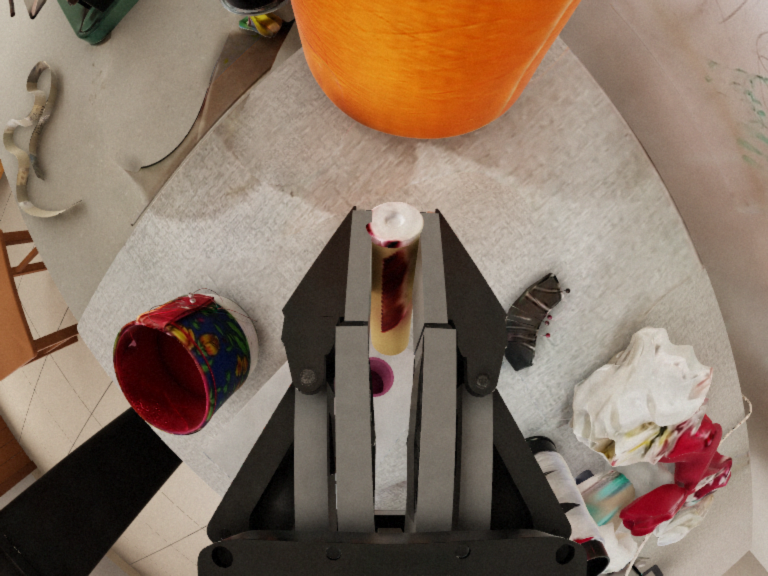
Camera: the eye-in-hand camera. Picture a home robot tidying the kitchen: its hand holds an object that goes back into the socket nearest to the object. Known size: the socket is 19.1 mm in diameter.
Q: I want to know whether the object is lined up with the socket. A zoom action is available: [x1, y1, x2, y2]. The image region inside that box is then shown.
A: [300, 250, 490, 440]
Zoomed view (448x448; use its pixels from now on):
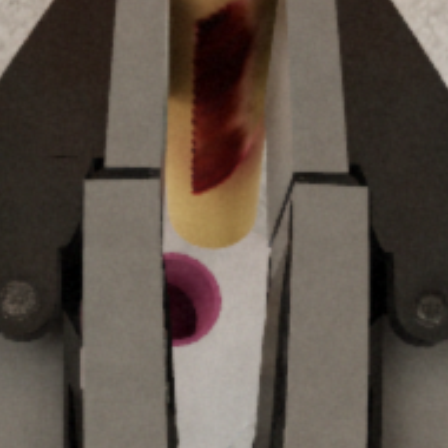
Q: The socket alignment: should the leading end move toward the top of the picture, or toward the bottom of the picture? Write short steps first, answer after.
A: Leading end at (212, 210), socket at (174, 298)
Gap along the axis ≈ 35.3 mm
Pushed straight in, it lands at (175, 265)
Its miss has a component of 33.1 px toward the top of the picture
Scale that way ≈ 4.16 px/mm
Offset = 33.1 / 4.16 = 8.0 mm
So: Down
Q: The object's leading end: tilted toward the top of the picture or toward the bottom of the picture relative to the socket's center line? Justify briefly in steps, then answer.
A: Leading end at (212, 210)
50 mm back along its center line: (218, 38)
If it were straight, that would be at (297, 80)
The difference has a component of 38.8 px toward the top of the picture
At about 5.94 px/mm, that's 38.8 / 5.94 = 6.5 mm
Its tail end leans asin(6.5 / 50) = 7° that way, so its leading end points toward the bottom of the picture
So: Down
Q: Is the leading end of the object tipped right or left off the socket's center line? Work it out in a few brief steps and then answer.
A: Leading end at (212, 210)
50 mm back along its center line: (218, 38)
If it were straight, that would be at (297, 80)
The difference has a component of 75.1 px left
At about 6.77 px/mm, that's 75.1 / 6.77 = 11.1 mm
Its tail end leans asin(11.1 / 50) = 13° that way, so its leading end points right
So: Right
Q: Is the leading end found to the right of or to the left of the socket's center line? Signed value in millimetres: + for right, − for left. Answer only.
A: 0.3
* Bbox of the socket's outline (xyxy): [132, 258, 214, 339]
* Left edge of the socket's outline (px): (131, 295)
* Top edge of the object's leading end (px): (212, 172)
